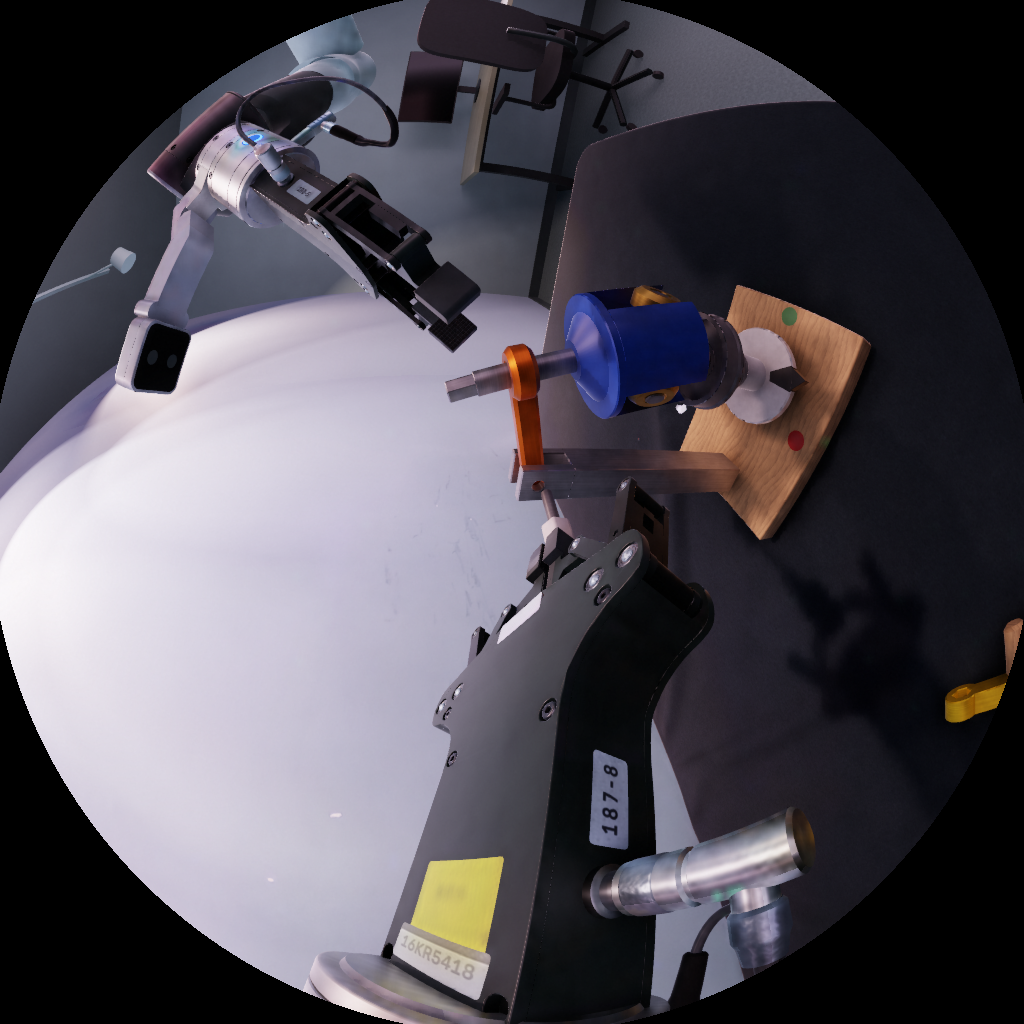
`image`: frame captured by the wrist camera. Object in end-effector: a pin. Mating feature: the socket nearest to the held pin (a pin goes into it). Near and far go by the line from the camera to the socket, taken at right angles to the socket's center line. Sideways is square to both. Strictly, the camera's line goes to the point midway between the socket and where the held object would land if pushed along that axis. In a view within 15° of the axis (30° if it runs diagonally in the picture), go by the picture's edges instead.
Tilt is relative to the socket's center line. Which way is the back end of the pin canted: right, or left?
It's canted left.
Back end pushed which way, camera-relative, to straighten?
Away from the camera.
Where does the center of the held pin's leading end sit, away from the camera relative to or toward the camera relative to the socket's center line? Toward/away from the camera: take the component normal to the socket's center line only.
away
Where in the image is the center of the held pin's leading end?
[546, 493]
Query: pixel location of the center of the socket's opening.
[538, 486]
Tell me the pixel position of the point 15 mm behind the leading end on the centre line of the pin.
[551, 510]
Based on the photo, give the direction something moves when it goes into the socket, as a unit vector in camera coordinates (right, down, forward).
[-0.23, -0.66, 0.72]
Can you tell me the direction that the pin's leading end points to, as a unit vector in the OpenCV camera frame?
[-0.09, -0.60, 0.79]
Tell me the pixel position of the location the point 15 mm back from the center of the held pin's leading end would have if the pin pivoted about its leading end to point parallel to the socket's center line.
[555, 511]
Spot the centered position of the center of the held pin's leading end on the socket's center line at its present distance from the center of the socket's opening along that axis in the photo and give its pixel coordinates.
[540, 491]
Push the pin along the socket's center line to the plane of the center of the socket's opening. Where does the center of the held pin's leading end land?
[543, 488]
